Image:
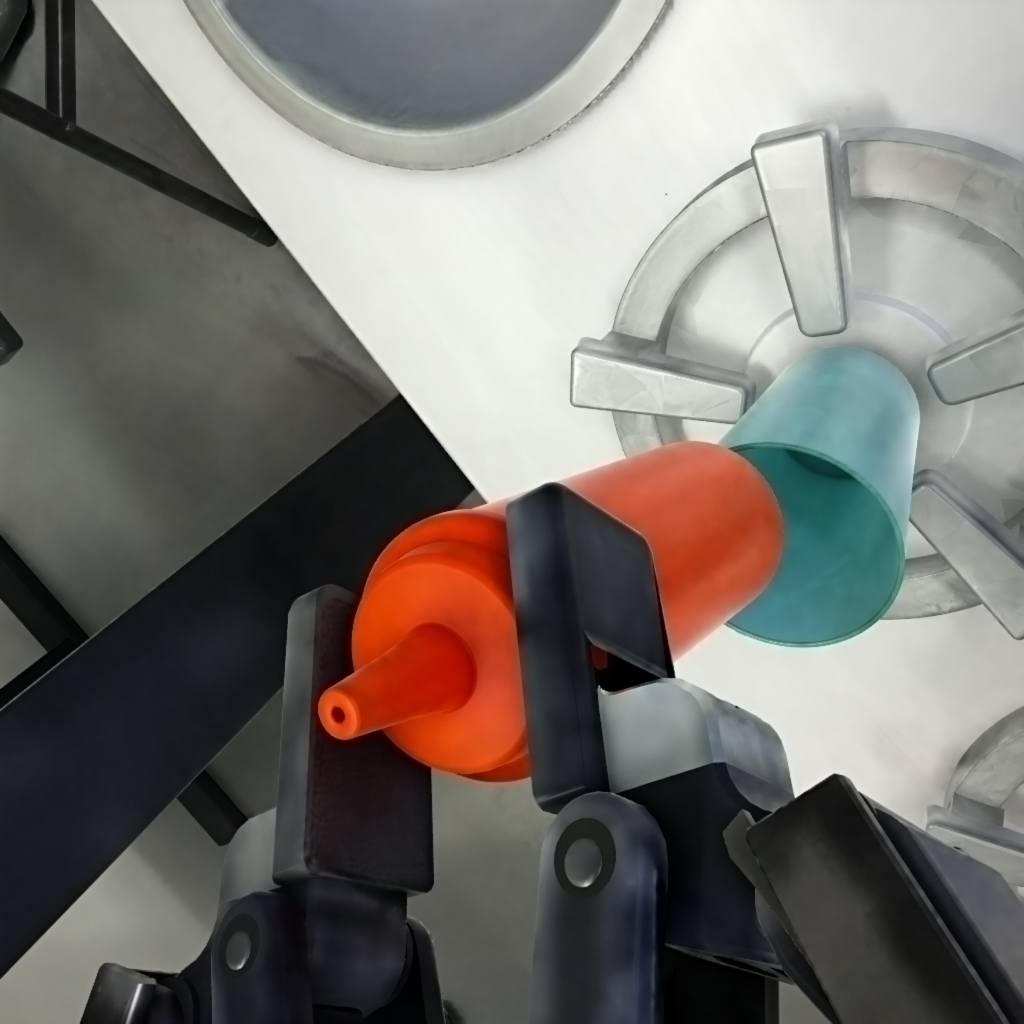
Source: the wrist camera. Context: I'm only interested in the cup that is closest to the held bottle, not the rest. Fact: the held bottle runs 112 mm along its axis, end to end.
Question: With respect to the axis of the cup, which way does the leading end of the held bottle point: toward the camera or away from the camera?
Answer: Away

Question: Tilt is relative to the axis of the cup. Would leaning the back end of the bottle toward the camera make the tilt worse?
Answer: Yes

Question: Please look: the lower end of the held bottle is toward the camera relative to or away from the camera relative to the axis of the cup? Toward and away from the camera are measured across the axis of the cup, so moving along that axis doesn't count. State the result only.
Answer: Toward

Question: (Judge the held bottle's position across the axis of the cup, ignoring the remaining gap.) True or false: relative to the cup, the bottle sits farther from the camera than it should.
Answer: False

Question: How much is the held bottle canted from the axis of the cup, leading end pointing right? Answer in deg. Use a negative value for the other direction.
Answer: 10

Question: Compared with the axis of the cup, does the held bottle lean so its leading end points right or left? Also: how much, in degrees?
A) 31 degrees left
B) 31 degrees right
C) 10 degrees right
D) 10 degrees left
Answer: C

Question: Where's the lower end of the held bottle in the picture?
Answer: (696, 529)

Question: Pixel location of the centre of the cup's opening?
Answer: (779, 550)

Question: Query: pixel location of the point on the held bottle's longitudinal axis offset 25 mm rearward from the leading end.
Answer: (649, 554)

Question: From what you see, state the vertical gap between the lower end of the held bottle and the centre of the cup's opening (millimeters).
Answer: 12.4

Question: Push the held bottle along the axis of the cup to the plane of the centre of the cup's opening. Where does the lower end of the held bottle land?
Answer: (714, 499)
